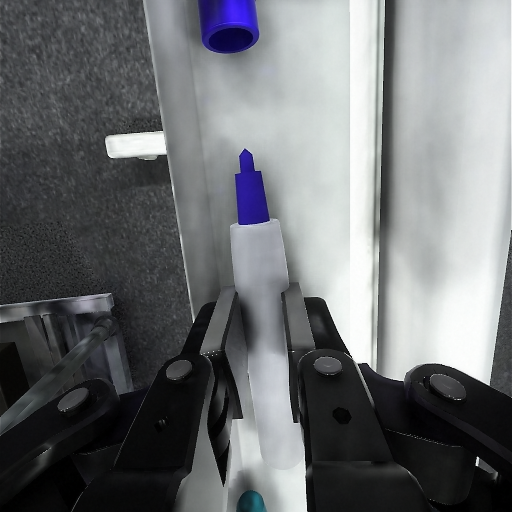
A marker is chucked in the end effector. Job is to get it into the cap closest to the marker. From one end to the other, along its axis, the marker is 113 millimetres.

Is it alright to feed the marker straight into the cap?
Not yet. Shift the marker 1.9 mm to the near side. Then guide it straight in.
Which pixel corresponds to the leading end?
[244, 148]
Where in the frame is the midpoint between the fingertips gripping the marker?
[266, 304]
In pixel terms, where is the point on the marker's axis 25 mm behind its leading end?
[255, 231]
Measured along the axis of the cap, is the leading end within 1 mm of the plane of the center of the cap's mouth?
no
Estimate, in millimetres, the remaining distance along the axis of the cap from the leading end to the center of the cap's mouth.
26.6 mm
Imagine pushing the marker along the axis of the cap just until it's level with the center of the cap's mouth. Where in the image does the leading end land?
[232, 43]
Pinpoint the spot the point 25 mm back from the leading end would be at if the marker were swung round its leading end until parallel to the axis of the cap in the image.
[254, 231]
